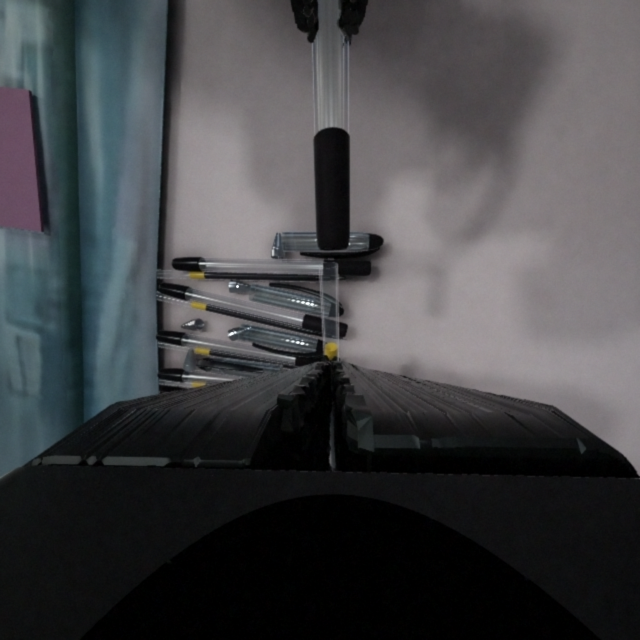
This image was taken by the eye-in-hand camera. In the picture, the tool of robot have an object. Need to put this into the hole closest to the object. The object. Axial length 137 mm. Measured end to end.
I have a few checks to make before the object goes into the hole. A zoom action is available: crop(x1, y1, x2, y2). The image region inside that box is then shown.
crop(260, 220, 400, 360)
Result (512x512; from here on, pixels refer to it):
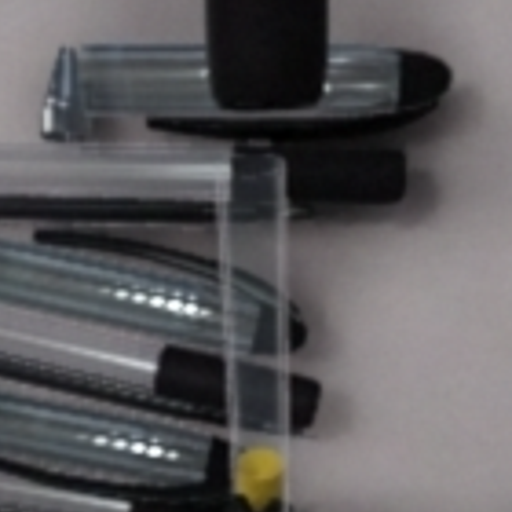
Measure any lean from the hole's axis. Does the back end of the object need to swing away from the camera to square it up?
No
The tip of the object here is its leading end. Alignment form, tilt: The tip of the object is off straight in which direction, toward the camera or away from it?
The tip is off straight by 20.0° toward the camera.
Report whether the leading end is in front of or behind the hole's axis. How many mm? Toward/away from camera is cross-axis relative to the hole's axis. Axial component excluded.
Hard to tell from this view: somewhere between 9 mm in front and 13 mm behind. I'd look again from closer, or from another side.
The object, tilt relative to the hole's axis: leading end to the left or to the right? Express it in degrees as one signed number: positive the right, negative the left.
0.4
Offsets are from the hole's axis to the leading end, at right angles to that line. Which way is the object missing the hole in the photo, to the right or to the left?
It's missing it to the left.
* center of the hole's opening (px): (267, 105)
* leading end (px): (250, 164)
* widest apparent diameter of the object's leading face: 70 px
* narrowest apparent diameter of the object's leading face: 25 px
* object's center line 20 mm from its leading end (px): (257, 372)
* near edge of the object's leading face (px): (250, 177)
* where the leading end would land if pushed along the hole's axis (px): (248, 106)
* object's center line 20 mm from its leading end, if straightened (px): (259, 405)
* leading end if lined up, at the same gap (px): (269, 163)
